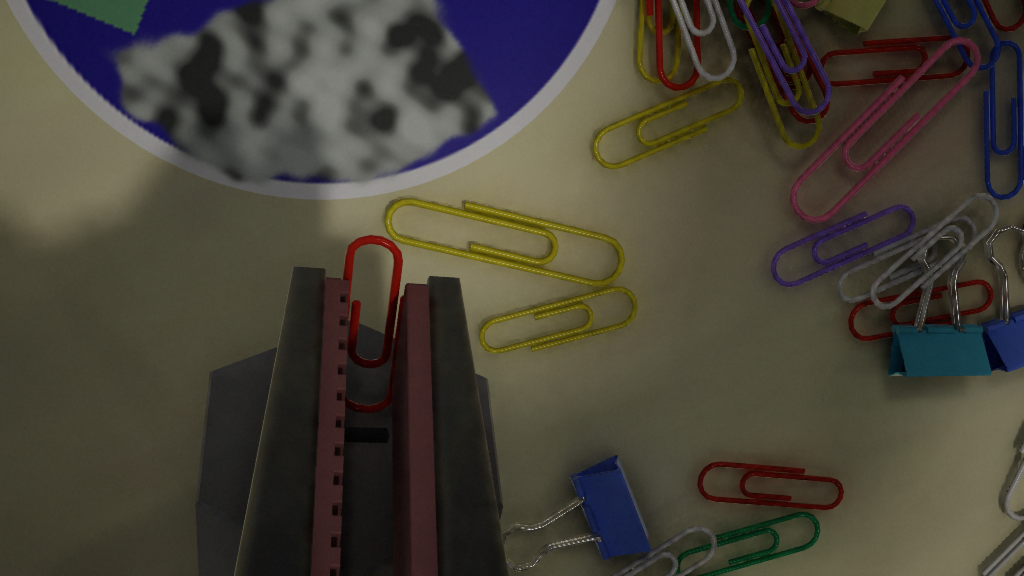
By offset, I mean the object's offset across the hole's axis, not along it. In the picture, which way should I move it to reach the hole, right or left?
left
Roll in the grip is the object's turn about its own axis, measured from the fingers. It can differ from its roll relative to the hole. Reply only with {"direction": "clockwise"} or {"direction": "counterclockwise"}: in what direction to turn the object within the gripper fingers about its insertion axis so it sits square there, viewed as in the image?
{"direction": "counterclockwise"}
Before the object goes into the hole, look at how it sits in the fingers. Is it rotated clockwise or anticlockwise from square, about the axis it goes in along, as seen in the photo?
It's rotated clockwise from square.
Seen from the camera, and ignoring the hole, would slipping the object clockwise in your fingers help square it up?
No
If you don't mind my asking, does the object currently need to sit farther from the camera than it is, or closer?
closer
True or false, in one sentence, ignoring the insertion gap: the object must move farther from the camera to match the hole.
False, it must not move farther from the camera.
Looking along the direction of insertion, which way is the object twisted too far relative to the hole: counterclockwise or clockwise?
clockwise
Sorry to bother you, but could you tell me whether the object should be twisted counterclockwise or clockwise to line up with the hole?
Counterclockwise
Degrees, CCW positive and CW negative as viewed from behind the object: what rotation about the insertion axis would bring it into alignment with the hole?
7°
